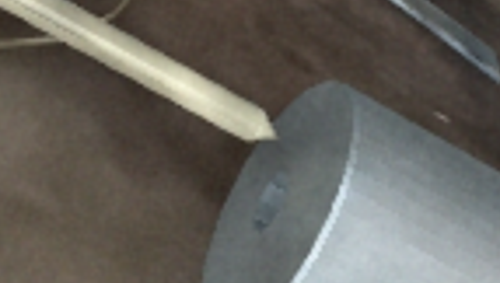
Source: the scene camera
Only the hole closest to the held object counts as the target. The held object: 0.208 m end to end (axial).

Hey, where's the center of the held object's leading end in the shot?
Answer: [276, 137]
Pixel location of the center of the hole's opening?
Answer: [270, 201]
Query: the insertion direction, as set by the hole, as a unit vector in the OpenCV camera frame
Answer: [0.86, 0.48, 0.16]
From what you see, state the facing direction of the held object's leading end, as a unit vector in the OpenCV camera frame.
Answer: [0.86, 0.48, 0.17]
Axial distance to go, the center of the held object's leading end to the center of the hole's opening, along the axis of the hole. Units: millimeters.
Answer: 3 mm
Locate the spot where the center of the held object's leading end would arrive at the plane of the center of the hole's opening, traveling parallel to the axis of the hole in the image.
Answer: [297, 149]
